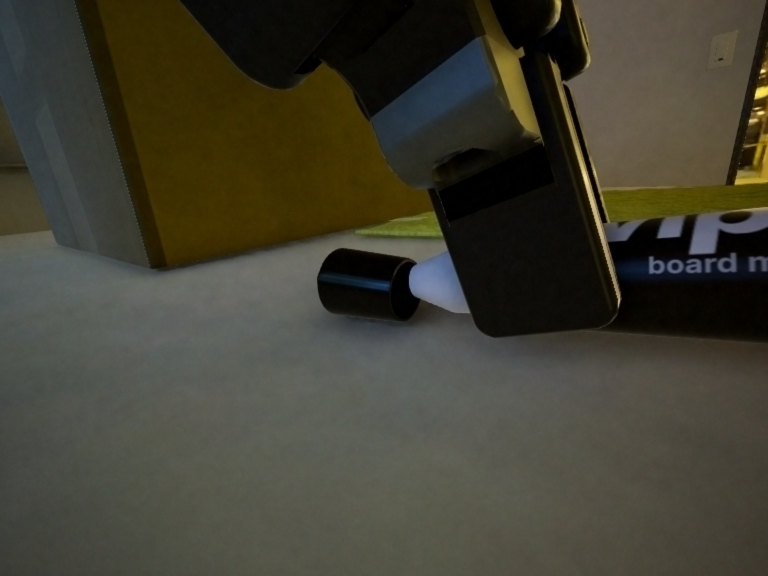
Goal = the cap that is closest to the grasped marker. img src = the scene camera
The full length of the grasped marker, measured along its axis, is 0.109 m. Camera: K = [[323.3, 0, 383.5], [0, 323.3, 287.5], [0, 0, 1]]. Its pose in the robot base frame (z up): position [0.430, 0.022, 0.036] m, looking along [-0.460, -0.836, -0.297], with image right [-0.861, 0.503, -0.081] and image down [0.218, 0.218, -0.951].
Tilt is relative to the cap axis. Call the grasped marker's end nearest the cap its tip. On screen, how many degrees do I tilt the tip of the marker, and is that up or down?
6.2°, up

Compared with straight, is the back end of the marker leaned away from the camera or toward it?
Toward the camera

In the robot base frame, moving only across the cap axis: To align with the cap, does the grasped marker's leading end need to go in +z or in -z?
-z

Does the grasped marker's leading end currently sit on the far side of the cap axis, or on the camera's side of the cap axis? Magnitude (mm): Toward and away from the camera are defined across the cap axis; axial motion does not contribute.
Camera's side, 1.7 mm

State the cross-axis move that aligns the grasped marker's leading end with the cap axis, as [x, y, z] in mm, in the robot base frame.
[-0.6, -0.3, -3.1]

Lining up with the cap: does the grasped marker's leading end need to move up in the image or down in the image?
Down

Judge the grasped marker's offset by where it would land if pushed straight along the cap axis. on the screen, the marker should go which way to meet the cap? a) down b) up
a

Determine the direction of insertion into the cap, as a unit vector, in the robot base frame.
[0.41, -0.91, 0.00]

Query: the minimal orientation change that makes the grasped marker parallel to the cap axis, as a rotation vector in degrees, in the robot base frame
[-6, -3, 1]
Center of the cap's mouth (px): (407, 290)
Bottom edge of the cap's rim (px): (403, 319)
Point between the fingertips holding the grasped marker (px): (556, 301)
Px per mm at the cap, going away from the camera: 2.0
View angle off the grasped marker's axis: 57.9 degrees
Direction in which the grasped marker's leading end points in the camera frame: [-0.79, 0.00, 0.62]
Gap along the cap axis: 3.7 mm
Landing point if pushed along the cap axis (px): (404, 279)
